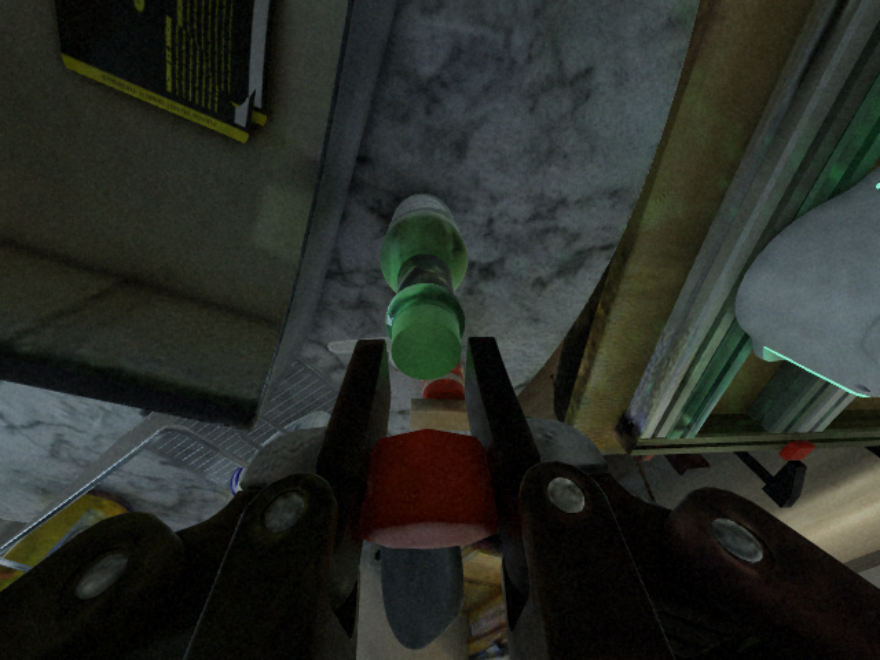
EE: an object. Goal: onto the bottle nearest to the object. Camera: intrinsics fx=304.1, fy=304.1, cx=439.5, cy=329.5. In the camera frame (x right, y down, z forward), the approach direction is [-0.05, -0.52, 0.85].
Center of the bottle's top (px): [426, 353]
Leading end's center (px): [428, 457]
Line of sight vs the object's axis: 69°

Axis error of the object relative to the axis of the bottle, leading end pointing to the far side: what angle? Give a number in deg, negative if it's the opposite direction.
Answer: -15
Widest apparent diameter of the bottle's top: 71 px
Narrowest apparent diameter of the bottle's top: 58 px

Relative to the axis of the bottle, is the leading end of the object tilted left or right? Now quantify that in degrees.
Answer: 1° right
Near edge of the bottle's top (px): [425, 322]
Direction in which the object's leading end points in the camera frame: [-0.04, -0.72, 0.69]
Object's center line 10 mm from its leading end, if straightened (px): [429, 507]
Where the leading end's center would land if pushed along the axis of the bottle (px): [425, 348]

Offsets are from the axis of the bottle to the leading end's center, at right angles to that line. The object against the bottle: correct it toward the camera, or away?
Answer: away

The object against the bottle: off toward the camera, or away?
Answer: toward the camera
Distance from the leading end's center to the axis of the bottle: 1.6 mm
